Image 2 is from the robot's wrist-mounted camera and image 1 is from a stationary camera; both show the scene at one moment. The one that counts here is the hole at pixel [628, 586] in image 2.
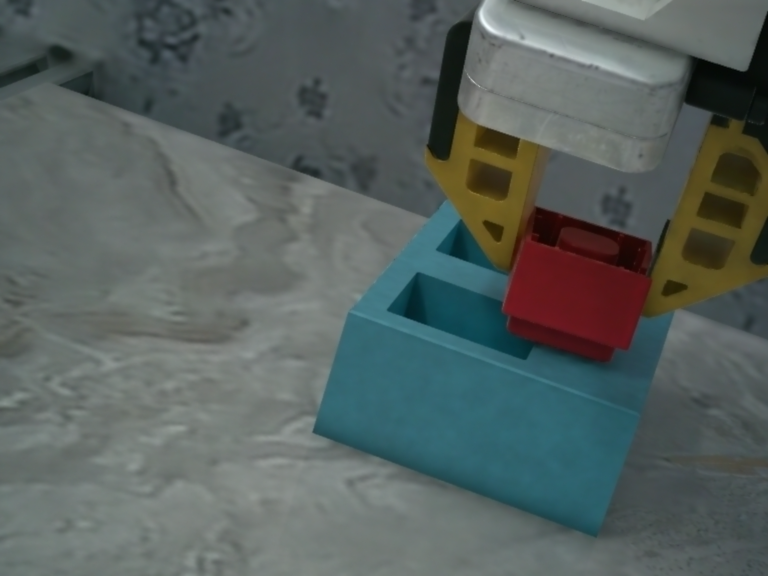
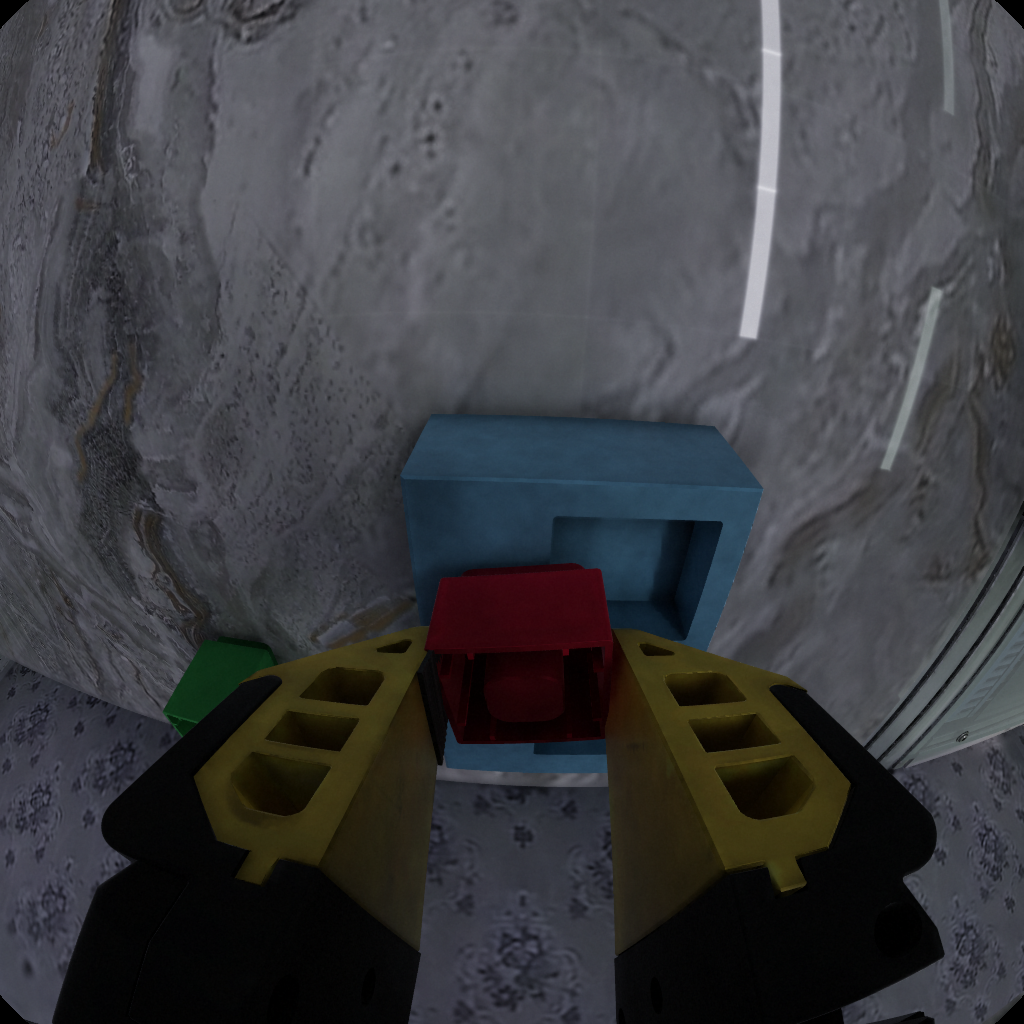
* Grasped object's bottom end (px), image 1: [560, 331]
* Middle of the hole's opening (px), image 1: [469, 314]
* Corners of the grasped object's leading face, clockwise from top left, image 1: [511, 298], [612, 329], [611, 365], [505, 333]
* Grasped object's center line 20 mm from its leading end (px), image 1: [584, 257]
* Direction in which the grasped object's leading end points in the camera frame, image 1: [-0.27, 0.90, 0.33]
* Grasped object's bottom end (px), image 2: [527, 611]
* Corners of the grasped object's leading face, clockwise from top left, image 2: [457, 568], [586, 560], [587, 647], [477, 652]
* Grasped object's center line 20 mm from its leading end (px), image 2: [525, 683]
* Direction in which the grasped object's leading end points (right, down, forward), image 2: [0.04, -0.54, 0.84]
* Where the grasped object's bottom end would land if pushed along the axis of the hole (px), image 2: [527, 606]
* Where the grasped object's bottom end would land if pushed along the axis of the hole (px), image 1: [558, 336]

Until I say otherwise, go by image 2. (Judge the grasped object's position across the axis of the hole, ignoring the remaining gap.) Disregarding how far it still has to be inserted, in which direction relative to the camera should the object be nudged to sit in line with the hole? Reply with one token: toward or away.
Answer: toward

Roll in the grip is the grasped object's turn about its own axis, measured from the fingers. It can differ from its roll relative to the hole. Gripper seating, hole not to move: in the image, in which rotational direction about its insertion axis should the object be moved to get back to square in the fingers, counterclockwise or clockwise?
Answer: Clockwise

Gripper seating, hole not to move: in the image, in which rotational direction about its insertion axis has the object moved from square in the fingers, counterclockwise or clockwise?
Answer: Counterclockwise

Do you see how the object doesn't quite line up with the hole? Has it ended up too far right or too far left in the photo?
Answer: It's ended up too far left.

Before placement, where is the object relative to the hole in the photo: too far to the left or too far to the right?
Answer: It's too far to the left.

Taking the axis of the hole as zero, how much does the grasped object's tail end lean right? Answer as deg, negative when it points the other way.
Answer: 0

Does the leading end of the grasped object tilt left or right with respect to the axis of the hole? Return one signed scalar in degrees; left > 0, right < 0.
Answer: 0

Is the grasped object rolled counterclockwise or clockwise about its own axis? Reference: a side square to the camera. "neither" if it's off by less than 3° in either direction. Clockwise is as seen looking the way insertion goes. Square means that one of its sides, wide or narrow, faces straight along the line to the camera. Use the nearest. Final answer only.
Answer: Counterclockwise

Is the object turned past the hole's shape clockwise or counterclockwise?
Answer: counterclockwise

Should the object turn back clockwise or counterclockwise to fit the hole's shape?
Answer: clockwise

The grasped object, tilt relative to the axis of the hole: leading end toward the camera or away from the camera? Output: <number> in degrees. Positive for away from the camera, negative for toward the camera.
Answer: 0
